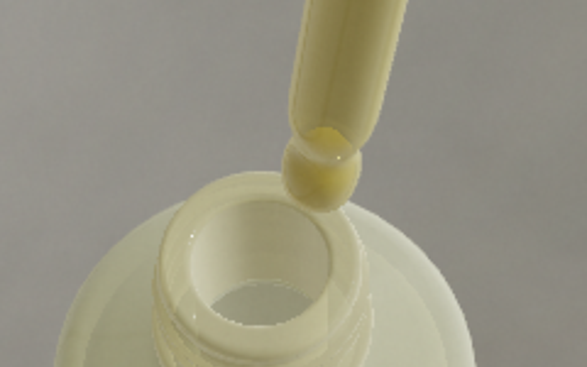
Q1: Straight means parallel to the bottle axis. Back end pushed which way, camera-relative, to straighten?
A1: Toward the camera.
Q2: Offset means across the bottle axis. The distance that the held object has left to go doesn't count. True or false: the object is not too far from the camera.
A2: False
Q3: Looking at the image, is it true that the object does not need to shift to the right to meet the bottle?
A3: Yes
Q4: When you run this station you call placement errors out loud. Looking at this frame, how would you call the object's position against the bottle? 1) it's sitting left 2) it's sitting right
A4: 2
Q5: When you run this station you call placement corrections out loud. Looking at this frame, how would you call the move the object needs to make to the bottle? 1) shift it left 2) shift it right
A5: 1
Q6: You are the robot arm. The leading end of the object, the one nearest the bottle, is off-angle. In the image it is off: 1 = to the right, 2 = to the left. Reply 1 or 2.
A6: 2
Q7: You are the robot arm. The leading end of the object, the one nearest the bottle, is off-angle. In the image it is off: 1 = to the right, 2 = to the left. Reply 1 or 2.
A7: 2
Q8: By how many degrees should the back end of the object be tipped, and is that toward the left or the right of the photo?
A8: 6°, toward the left.
